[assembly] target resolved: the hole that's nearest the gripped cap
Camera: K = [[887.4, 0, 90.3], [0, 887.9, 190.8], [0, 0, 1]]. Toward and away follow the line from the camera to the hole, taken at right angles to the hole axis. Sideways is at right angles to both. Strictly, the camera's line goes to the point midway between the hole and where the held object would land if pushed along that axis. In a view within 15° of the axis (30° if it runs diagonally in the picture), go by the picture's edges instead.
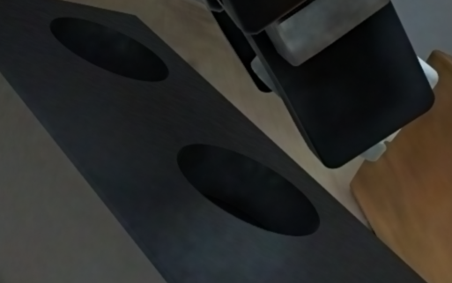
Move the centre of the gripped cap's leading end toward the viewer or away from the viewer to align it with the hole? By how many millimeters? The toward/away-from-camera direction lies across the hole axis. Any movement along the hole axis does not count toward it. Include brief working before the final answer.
Lower end at [312, 111], hole at [248, 187]
Gap along the axis ≈ 18.6 mm
Pushed straight in, it lands at [267, 190]
Its miss has a component of 6.6 px away from the viewer
Scale that way ≈ 1.87 px/mm
Offset = 6.6 / 1.87 = 3.5 mm
Final answer: 3.5 mm toward
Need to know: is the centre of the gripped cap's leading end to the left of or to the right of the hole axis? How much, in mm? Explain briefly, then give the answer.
Lower end at [312, 111], hole at [248, 187]
Gap along the axis ≈ 18.6 mm
Pushed straight in, it lands at [267, 190]
Its miss has a component of 17.7 px to the right
Scale that way ≈ 5.07 px/mm
Offset = 17.7 / 5.07 = 3.5 mm
Final answer: 3.5 mm right
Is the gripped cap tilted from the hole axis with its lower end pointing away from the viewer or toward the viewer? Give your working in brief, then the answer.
If it were straight, the gripped cap would be seen about 74° from end-on
It's seen about 83° from end-on
Its top leans 83 - 74 = 9° away from the viewer, so its lower end points toward the viewer
Final answer: toward
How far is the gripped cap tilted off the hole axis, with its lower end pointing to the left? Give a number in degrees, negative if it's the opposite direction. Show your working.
Lower end at [312, 111]
10 mm back along its center line: [347, 70]
If it were straight, that would be at [338, 66]
The difference has a component of 9.5 px to the right
At about 5.42 px/mm, that's 9.5 / 5.42 = 1.8 mm
Its top leans asin(1.8 / 10) = 10° that way, so its lower end points to the left
Final answer: +10
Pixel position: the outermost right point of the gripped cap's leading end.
[375, 160]
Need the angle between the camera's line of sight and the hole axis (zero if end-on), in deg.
68
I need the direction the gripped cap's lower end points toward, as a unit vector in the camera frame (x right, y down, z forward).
[-0.57, 0.75, 0.33]
